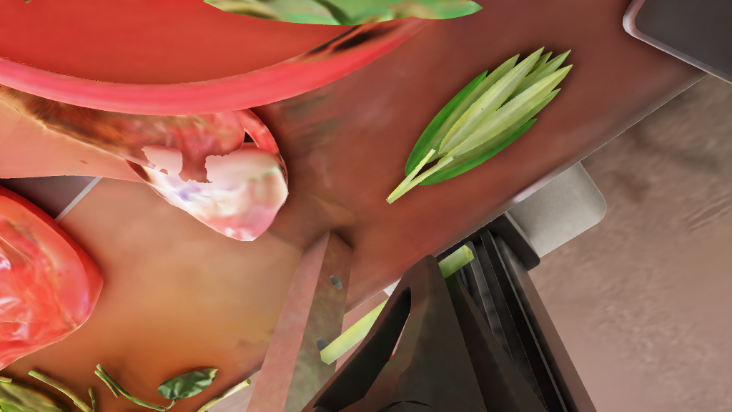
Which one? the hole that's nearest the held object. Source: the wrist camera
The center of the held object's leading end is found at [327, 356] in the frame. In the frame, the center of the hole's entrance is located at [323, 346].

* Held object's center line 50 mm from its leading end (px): [394, 306]
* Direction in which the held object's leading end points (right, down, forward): [-0.58, 0.58, 0.57]
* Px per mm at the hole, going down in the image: 2.1
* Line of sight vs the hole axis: 56 deg
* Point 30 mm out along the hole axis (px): [367, 314]
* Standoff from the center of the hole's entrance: 9.6 mm
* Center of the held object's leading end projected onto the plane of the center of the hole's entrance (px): [312, 366]
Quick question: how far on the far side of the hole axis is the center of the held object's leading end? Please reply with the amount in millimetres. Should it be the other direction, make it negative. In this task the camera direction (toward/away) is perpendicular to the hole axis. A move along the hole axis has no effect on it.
-16.3
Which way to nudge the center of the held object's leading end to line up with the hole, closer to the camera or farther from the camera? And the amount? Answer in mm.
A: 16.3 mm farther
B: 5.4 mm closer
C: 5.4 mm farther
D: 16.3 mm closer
A
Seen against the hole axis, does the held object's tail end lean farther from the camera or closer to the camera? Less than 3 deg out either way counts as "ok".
Closer
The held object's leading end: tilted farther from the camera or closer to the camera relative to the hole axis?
Farther
